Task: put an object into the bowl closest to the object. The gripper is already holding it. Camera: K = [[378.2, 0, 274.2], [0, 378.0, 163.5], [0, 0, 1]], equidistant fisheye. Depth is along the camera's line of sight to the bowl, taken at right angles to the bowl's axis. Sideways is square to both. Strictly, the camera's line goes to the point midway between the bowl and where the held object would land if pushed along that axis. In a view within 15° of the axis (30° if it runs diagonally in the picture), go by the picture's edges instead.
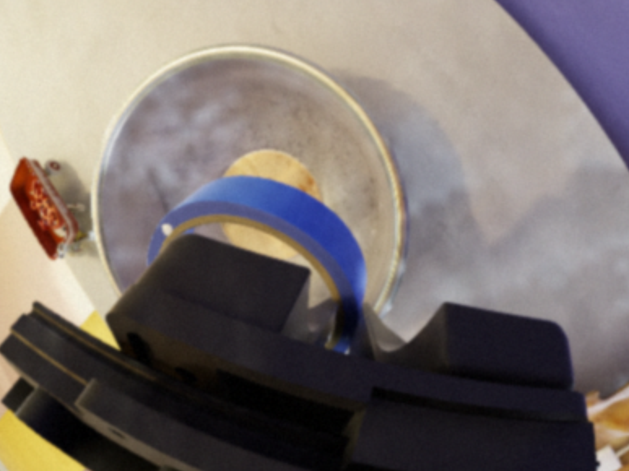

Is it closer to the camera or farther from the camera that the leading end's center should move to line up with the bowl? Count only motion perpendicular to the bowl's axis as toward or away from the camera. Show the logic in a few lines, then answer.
Leading end at (262, 272), bowl at (220, 227)
Gap along the axis ≈ 23.6 mm
Pushed straight in, it lands at (278, 258)
Its miss has a component of 34.4 px closer to the camera
Scale that way ≈ 1.69 px/mm
Offset = 34.4 / 1.69 = 20.4 mm
=> Farther

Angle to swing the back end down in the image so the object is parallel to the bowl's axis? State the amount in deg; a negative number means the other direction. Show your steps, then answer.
Leading end at (262, 272)
10 mm back along its center line: (254, 284)
If it were straight, that would be at (253, 278)
The difference has a component of 5.6 px down in the image
At about 2.26 px/mm, that's 5.6 / 2.26 = 2.5 mm
Its back end leans asin(2.5 / 10) = 14° that way, so its leading end points up in the image
=> -14

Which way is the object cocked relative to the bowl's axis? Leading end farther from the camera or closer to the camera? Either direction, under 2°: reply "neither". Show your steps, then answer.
Leading end at (262, 272)
10 mm back along its center line: (254, 284)
If it were straight, that would be at (253, 278)
The difference has a component of 3.3 px farther from the camera
At about 1.99 px/mm, that's 3.3 / 1.99 = 1.7 mm
Its back end leans asin(1.7 / 10) = 10° that way, so its leading end points closer to the camera
=> Closer

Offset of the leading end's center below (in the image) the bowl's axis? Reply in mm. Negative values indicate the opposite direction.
29.7

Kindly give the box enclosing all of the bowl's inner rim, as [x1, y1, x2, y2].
[98, 54, 397, 377]

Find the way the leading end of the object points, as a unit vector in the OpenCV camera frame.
[0.32, -0.33, 0.89]

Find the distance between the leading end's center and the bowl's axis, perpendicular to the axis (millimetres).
36.0 mm
